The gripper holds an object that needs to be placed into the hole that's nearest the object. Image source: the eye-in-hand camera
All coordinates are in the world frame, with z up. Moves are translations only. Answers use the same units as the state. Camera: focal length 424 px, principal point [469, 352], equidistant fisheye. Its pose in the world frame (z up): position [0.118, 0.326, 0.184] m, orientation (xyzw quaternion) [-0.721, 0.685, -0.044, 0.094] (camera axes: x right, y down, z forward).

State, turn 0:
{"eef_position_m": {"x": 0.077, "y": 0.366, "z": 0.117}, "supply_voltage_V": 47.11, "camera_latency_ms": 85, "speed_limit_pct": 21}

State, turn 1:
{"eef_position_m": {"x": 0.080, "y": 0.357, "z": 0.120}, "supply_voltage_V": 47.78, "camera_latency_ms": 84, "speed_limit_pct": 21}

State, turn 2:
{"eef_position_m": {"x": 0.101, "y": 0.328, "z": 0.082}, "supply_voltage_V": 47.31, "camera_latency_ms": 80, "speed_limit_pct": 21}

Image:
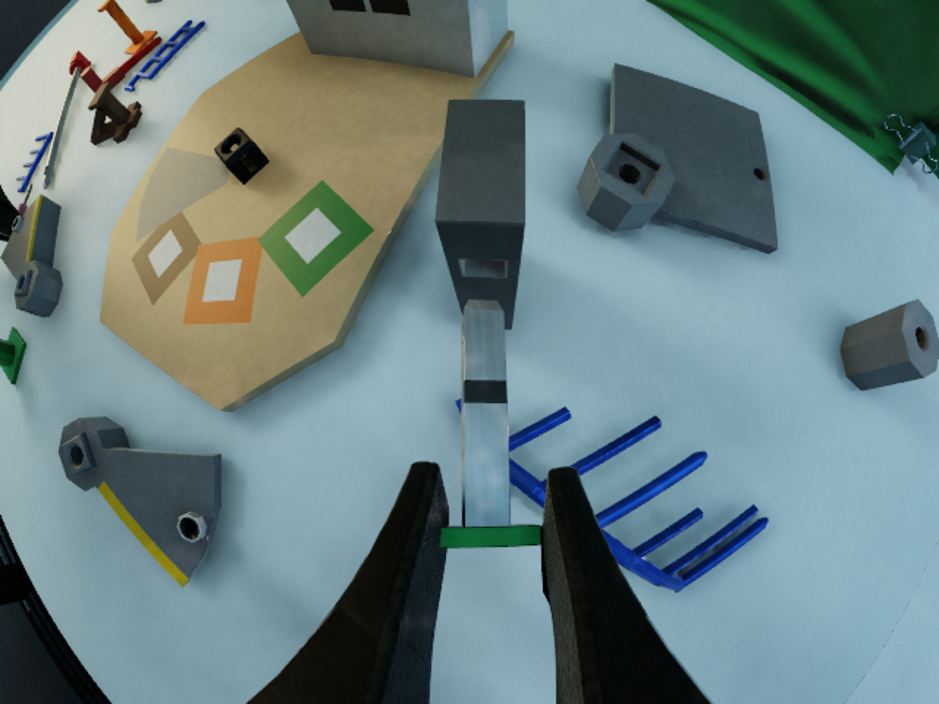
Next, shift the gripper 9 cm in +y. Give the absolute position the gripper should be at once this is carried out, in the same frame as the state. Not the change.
{"x": 0.101, "y": 0.418, "z": 0.082}
